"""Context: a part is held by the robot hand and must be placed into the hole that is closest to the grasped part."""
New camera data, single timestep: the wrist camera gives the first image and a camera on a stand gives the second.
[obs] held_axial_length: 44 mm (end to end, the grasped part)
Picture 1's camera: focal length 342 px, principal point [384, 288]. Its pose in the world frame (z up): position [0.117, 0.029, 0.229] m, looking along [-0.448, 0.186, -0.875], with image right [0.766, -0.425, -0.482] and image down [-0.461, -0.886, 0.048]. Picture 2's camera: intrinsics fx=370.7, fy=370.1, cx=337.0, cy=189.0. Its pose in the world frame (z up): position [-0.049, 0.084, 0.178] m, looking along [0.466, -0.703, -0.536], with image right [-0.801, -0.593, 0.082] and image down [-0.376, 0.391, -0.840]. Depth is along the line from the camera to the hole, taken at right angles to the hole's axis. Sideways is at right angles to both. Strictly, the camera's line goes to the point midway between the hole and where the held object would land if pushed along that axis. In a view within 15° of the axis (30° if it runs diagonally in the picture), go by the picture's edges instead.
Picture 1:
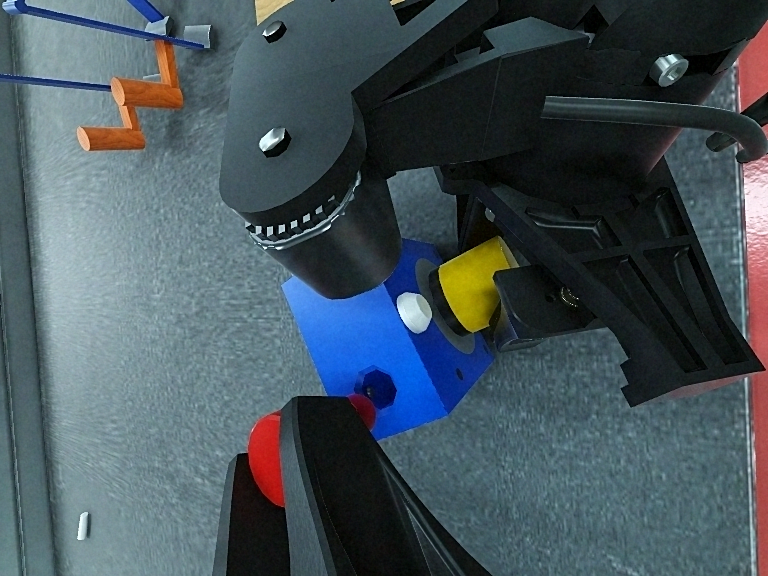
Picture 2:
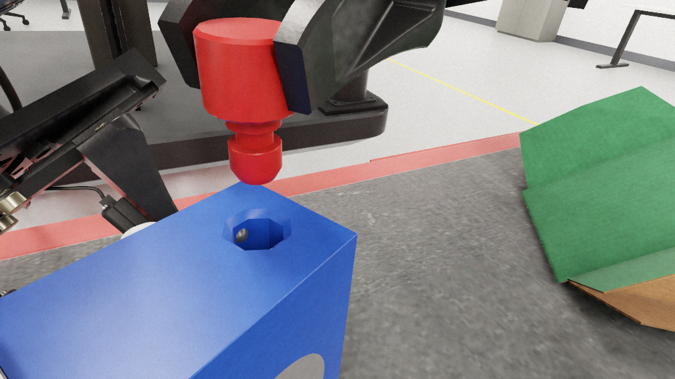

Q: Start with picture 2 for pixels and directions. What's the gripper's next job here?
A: Swing the part's back end 2.1° away from the viewer, pivoting on its leading end. Move the part 0.6 mm to the left and 4.8 mm toward the viewer. Then guide it straight in.
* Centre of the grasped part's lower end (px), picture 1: [363, 411]
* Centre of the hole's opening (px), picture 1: [376, 391]
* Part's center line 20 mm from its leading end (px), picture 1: [330, 430]
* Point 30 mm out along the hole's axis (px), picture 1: [335, 416]
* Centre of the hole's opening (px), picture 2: [257, 228]
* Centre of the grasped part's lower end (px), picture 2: [257, 175]
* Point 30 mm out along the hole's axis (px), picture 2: [253, 147]
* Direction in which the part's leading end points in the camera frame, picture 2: [-0.07, 0.82, 0.57]
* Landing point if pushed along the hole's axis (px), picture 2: [258, 219]
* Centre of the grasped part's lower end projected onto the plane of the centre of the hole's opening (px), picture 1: [385, 396]
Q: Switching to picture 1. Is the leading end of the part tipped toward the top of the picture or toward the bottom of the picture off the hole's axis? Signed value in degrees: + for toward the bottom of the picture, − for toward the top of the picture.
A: 2.2
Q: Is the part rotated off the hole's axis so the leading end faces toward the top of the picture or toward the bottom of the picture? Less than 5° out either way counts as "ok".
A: ok
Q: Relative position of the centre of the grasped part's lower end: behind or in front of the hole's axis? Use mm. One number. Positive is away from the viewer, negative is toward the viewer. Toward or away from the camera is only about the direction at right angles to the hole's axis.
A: -2.6
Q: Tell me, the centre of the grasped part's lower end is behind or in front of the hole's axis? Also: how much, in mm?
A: 2.6 mm in front
